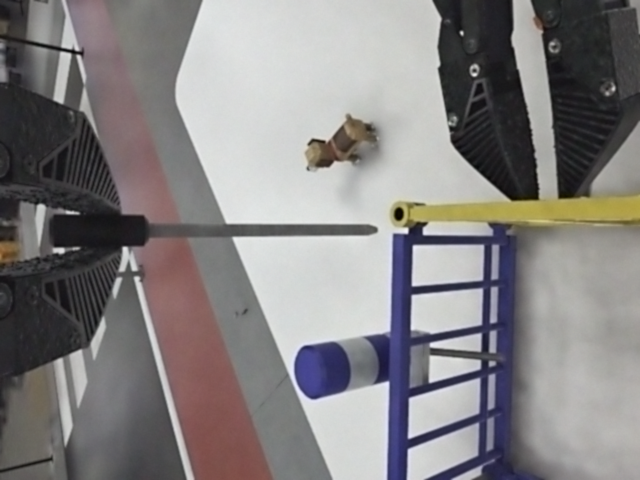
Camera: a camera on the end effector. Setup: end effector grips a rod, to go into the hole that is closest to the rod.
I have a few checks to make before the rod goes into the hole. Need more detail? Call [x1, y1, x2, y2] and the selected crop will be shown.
[300, 180, 420, 300]
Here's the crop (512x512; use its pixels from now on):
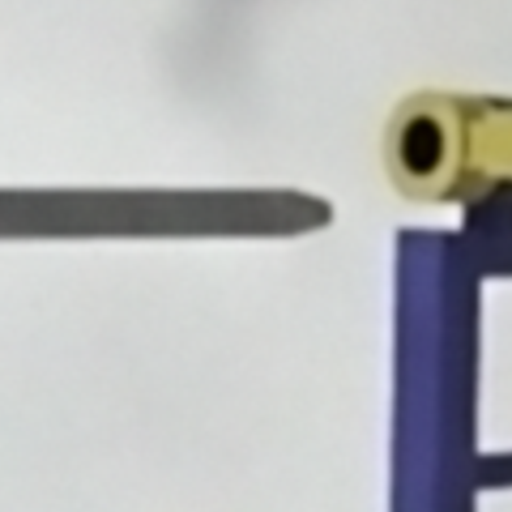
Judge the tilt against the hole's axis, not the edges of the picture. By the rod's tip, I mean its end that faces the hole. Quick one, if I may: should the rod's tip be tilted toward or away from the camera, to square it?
Away
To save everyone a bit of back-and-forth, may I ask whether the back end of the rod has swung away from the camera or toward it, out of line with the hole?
Away
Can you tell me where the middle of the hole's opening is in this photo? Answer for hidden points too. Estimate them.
(421, 145)
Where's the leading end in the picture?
(326, 213)
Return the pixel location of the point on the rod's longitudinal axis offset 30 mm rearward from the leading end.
(99, 213)
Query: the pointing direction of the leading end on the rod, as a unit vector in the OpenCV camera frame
[0.90, -0.01, 0.44]
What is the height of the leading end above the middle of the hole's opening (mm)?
15.9 mm
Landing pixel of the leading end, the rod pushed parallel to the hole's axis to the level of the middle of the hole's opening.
(419, 214)
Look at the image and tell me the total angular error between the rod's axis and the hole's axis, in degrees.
11°
